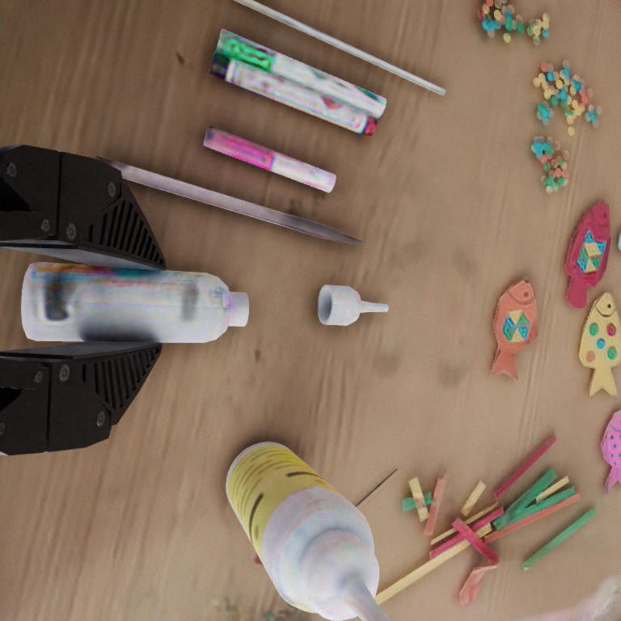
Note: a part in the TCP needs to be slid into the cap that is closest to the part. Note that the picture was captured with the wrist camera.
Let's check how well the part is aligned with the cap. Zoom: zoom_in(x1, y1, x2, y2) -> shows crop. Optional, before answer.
zoom_in(100, 160, 370, 430)
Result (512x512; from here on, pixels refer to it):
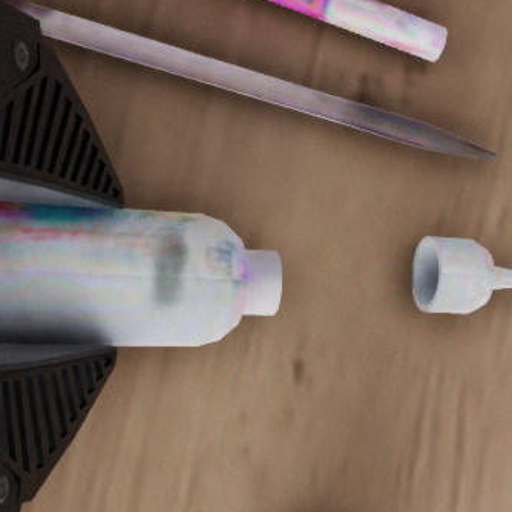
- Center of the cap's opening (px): [426, 273]
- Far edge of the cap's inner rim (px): [413, 273]
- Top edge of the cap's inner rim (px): [427, 241]
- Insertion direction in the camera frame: [0.93, 0.05, 0.36]
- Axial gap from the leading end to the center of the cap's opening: 41.4 mm
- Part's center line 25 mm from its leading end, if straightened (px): [167, 277]
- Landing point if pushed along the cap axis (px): [431, 290]

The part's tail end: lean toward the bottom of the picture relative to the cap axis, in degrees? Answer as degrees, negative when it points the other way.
1

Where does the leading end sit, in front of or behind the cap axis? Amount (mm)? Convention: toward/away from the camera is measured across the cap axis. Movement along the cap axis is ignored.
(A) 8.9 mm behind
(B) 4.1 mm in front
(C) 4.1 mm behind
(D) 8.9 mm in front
B

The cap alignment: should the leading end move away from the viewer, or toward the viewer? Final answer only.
Away

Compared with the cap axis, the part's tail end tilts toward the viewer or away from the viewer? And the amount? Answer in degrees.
1 deg toward
